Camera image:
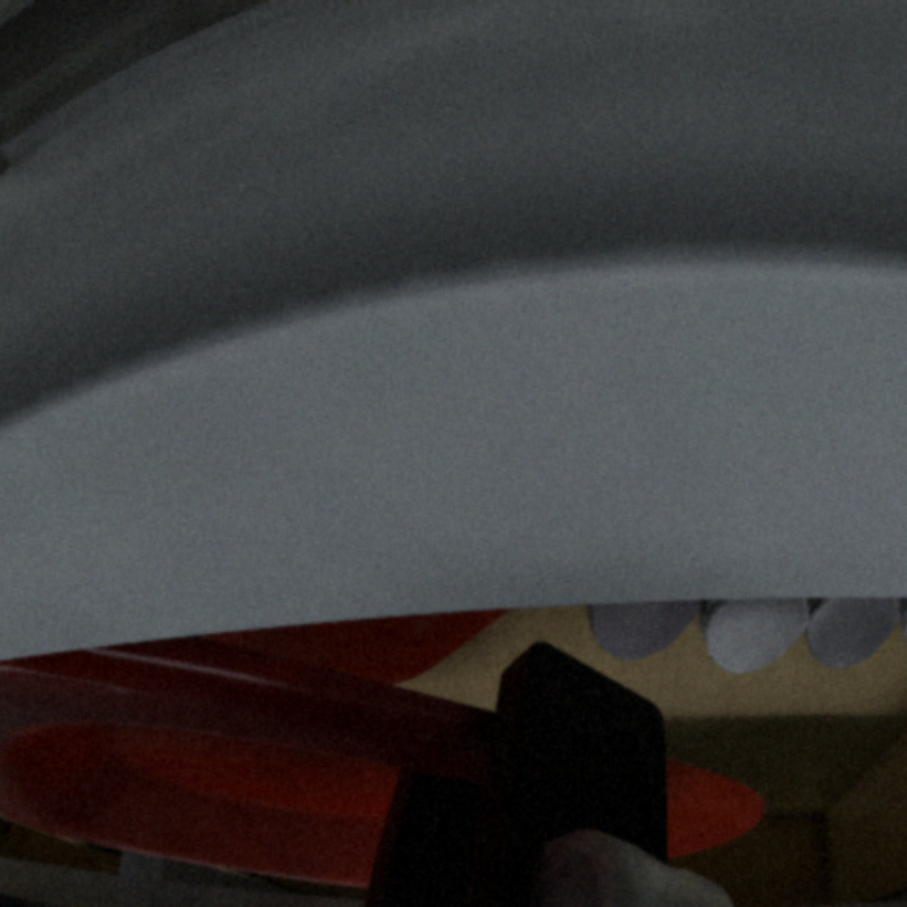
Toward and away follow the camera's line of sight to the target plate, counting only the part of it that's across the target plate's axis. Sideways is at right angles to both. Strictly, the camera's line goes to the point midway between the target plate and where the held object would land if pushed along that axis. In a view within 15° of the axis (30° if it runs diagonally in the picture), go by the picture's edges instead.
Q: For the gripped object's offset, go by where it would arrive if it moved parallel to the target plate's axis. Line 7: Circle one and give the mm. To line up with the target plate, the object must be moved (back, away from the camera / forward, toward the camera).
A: Back, away from the camera, 42.9 mm

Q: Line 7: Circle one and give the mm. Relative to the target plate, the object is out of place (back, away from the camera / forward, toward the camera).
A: Forward, toward the camera, 42.9 mm

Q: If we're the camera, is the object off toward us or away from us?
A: toward us

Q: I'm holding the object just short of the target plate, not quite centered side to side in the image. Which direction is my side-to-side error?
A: Rightward.

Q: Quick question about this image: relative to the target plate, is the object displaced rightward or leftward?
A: It's displaced rightward.
